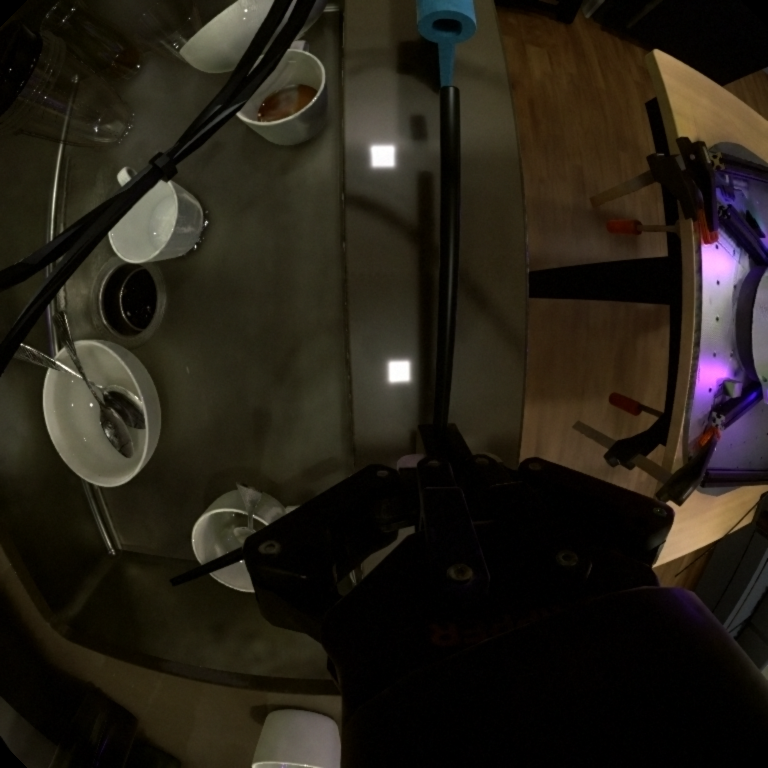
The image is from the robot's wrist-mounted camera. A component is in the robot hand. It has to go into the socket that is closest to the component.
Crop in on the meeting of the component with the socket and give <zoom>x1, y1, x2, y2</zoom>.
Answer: <zoom>340, 20, 500, 180</zoom>
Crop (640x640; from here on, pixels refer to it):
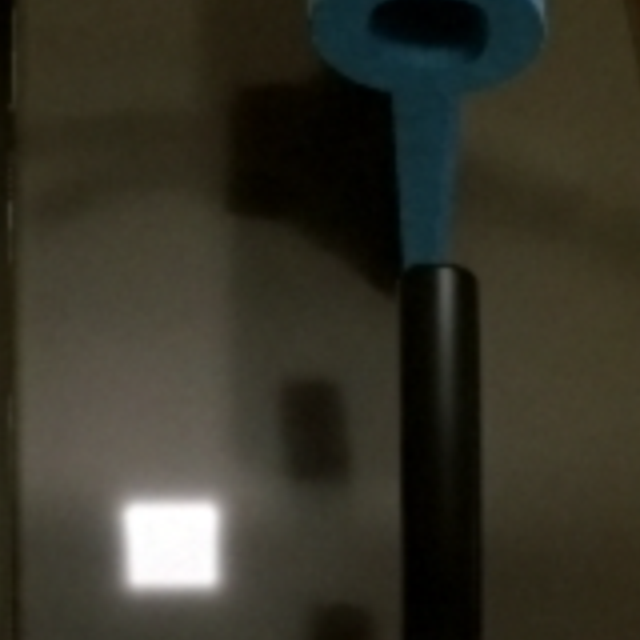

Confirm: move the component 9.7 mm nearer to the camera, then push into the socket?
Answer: No. Swing the component's back end 8.0° nearer to the camera, pivoting on its leading end. Then make that move, and guide it straight in.
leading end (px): [437, 272]
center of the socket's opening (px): [428, 32]
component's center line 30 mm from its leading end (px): [442, 543]
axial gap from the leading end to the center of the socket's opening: 26.2 mm
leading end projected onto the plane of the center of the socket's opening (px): [425, 88]
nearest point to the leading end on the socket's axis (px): [442, 219]
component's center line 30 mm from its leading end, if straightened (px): [447, 529]
